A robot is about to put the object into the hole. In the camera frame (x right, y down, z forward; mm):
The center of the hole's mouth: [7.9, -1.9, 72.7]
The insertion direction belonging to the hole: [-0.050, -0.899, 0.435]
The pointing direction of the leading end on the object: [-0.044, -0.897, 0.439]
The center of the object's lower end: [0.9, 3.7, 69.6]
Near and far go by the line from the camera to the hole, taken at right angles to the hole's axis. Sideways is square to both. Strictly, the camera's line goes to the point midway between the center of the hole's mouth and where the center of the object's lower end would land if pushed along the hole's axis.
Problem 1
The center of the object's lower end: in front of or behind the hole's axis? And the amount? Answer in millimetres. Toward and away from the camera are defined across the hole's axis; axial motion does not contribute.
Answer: 1 mm in front

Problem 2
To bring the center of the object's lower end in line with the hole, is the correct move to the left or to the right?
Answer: Right

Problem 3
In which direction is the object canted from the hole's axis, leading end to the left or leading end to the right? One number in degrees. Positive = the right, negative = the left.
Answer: 0
